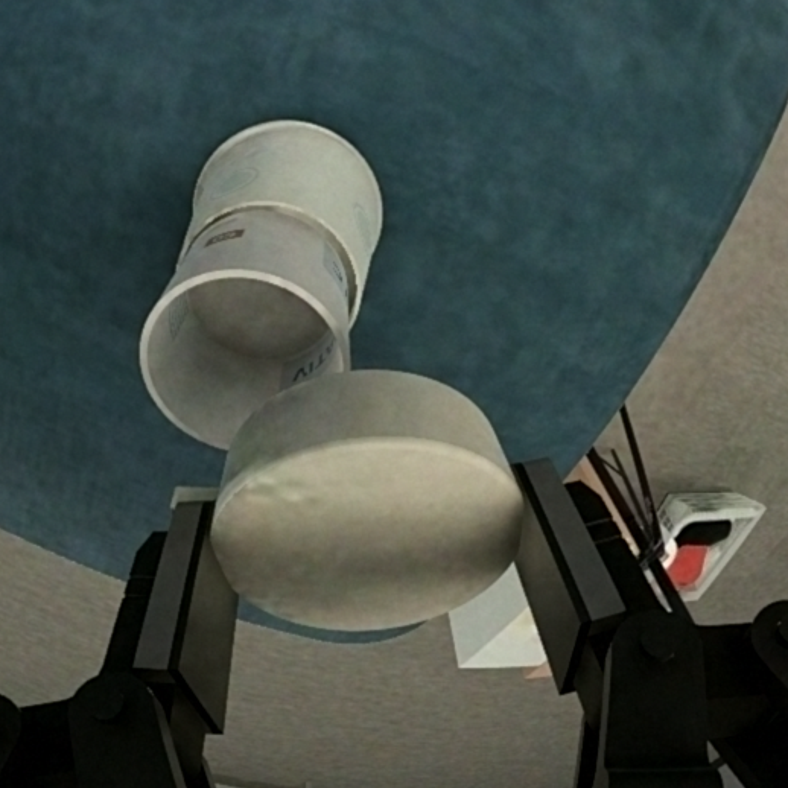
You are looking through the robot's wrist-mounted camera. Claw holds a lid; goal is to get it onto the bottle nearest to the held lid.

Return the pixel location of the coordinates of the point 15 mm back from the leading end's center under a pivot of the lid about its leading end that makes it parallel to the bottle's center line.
[367, 535]

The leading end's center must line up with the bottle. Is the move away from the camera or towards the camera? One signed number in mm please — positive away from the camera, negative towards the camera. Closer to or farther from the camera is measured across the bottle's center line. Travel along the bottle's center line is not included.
-6.0

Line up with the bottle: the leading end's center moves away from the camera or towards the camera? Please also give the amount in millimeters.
towards, 6.0 mm

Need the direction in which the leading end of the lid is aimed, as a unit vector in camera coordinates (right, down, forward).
[-0.06, -0.43, 0.90]

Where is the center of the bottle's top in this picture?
[242, 369]

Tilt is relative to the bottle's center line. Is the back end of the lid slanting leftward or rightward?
It slants rightward.

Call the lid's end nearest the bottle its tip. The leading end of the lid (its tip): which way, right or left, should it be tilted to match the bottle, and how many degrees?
Right, 2°

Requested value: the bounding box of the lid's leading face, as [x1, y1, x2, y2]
[225, 368, 497, 558]

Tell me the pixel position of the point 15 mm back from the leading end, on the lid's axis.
[369, 539]

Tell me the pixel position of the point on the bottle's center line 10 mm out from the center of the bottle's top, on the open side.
[236, 394]

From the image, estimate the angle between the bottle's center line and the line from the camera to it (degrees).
33°

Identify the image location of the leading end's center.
[363, 479]

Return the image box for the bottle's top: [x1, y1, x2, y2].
[139, 270, 350, 452]

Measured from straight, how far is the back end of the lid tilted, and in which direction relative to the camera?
4°, away from the camera

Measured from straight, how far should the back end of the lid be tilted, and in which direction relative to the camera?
4°, toward the camera

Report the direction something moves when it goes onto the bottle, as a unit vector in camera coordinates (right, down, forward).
[-0.04, -0.37, 0.93]

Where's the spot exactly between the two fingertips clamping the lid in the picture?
[369, 533]
